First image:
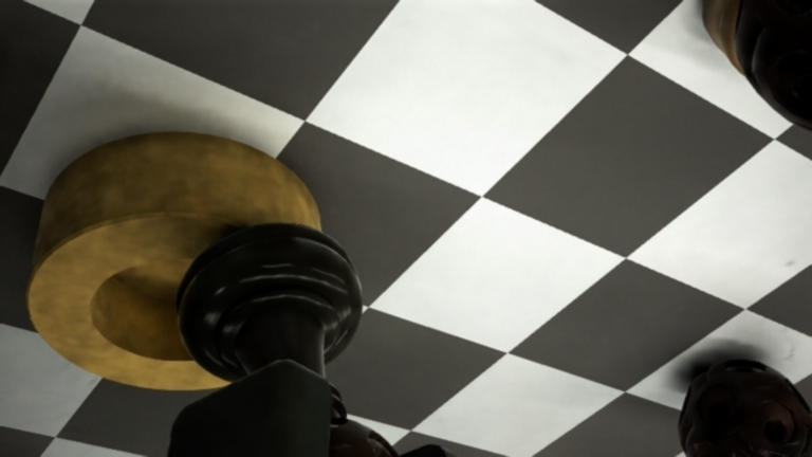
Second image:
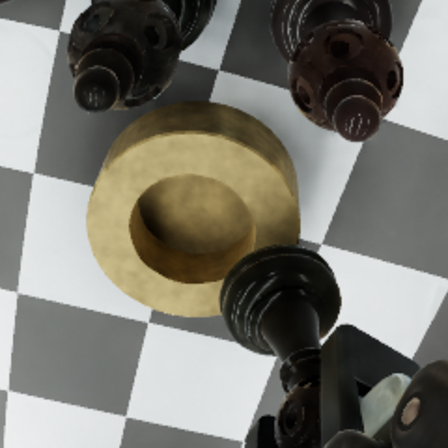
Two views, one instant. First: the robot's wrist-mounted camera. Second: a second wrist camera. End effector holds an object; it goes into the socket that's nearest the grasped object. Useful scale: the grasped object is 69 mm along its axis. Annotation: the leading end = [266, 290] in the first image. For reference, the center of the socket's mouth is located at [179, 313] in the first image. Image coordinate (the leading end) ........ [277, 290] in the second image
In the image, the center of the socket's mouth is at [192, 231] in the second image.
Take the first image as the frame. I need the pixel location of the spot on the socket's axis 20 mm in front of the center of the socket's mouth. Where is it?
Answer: [173, 411]
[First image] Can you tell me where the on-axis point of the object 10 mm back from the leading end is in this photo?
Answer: [276, 332]
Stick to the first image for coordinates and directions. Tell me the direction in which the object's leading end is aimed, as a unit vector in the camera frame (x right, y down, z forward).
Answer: [-0.26, -0.59, 0.77]
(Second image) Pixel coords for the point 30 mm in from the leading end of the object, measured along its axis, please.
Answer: [311, 380]
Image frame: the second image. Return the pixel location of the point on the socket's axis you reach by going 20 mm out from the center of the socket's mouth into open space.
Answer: [185, 278]
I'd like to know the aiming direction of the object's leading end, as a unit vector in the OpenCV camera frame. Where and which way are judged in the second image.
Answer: [-0.29, -0.70, 0.65]
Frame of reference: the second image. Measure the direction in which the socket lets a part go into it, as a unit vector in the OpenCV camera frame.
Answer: [-0.08, -0.66, 0.75]
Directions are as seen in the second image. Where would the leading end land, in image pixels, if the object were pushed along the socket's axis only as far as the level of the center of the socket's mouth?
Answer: [276, 270]
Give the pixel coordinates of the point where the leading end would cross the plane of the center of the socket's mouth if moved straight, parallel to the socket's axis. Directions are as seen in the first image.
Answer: [266, 248]
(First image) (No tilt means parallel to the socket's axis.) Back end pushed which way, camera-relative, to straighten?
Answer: Away from the camera.
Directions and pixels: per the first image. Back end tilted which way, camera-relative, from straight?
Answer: Toward the camera.
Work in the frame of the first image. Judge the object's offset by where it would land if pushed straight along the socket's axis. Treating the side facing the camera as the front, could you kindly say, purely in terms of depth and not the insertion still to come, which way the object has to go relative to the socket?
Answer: Toward the back
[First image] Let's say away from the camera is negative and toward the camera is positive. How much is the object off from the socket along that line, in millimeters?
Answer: +18.2 mm
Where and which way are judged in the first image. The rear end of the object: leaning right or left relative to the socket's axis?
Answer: right
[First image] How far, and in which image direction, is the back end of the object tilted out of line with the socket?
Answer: 7° to the right
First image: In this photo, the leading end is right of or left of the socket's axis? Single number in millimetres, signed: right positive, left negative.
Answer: +14.2
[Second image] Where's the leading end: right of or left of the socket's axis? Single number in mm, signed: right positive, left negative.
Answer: +21.0
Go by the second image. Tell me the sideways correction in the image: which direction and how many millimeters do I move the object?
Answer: Left, 21.0 mm
